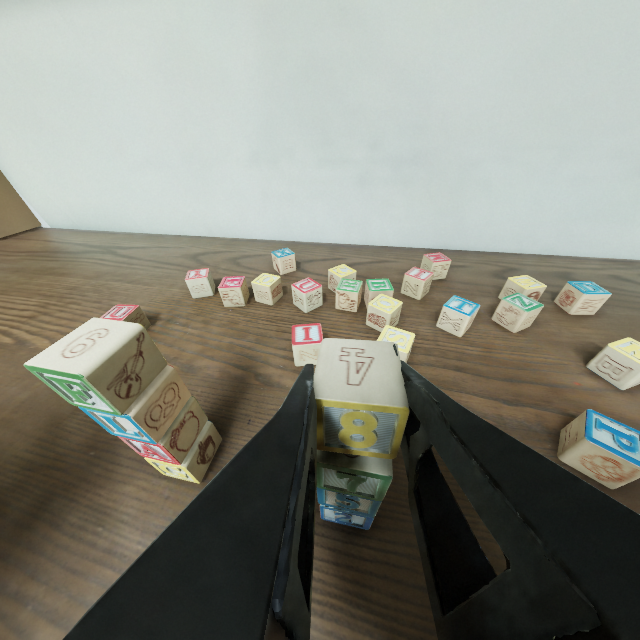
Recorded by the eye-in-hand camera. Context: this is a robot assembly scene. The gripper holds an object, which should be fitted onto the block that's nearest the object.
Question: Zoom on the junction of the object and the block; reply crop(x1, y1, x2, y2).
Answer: crop(280, 340, 440, 500)
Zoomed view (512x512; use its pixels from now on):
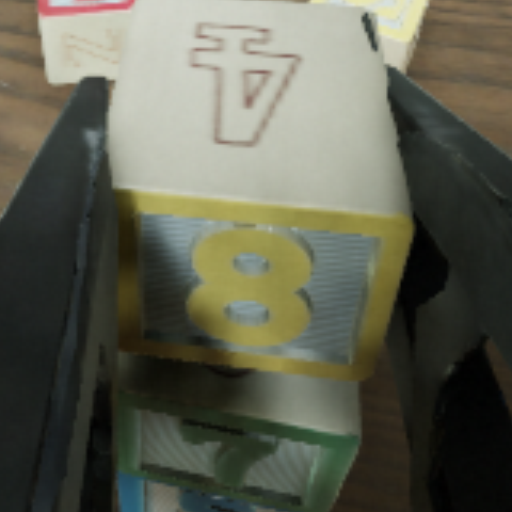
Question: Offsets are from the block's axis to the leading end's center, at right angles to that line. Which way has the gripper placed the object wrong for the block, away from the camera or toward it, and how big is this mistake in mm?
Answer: Away from the camera, 2.3 mm.
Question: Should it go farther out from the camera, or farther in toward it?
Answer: Farther in toward the camera, 2.3 mm.
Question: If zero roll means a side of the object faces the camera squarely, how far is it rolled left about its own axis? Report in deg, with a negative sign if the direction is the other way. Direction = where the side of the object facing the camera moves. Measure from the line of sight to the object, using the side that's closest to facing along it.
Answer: -2
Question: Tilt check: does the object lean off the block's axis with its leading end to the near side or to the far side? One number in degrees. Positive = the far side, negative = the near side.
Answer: -5
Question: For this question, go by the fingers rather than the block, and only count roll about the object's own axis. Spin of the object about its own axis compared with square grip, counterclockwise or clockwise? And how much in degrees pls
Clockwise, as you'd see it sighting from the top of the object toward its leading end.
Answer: 8 degrees clockwise
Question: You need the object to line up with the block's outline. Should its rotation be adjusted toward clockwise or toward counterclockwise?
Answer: It should be adjusted toward clockwise.
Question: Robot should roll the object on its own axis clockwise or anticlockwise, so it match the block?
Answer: clockwise
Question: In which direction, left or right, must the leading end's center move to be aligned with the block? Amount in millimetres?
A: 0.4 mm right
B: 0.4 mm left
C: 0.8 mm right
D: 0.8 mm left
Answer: C
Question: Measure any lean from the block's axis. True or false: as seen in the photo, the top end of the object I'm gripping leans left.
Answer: True
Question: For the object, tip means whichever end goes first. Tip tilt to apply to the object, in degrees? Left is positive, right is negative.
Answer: +2°
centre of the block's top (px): [240, 286]
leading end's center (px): [239, 251]
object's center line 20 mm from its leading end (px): [246, 147]
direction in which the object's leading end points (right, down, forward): [0.04, 0.83, 0.56]
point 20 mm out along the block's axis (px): [252, 200]
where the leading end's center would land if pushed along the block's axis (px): [237, 267]
